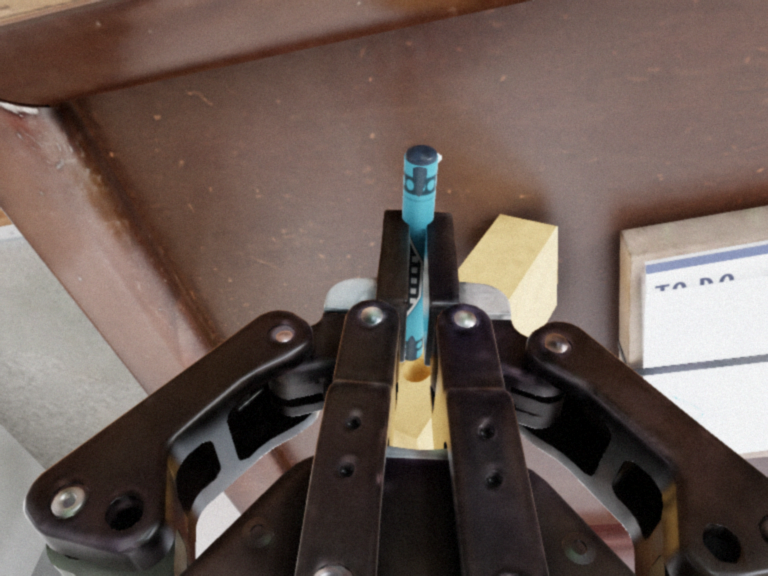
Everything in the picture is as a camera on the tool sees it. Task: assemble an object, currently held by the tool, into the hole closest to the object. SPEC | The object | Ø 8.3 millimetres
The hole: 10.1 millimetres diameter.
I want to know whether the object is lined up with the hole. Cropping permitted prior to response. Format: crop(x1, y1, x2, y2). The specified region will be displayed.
crop(370, 270, 490, 390)
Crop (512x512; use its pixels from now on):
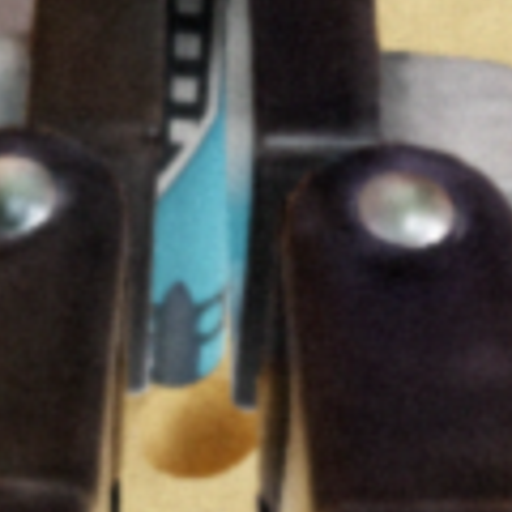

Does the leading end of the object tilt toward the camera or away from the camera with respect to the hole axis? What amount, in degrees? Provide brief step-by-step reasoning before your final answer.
If it were straight, the object would be seen about 42° from end-on
It's seen about 40° from end-on
Its tail end leans 42 - 40 = 2° toward the camera, so its leading end points away from the camera
Answer: 2° away

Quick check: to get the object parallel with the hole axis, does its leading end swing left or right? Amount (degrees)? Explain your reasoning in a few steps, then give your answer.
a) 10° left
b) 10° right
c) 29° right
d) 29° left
Leading end at (170, 361)
30 mm back along its center line: (187, 78)
If it were straight, that would be at (106, 75)
The difference has a component of 78.0 px right
At about 14.55 px/mm, that's 78.0 / 14.55 = 5.4 mm
Its tail end leans asin(5.4 / 30) = 10° that way, so its leading end points left
Answer: b

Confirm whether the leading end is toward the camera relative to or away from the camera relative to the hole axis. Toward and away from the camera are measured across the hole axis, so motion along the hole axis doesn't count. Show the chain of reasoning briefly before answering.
Leading end at (170, 361), hole at (198, 427)
Gap along the axis ≈ 3.6 mm
Pushed straight in, it lands at (177, 392)
Its miss has a component of 38.4 px away from the camera
Scale that way ≈ 9.9 px/mm
Offset = 38.4 / 9.9 = 3.9 mm
Answer: Away
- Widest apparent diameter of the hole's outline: 131 px
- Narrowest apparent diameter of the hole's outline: 101 px
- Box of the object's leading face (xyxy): [121, 323, 219, 400]
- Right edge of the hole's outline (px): (263, 412)
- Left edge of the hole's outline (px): (133, 441)
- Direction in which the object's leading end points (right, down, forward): [-0.01, 0.72, 0.69]
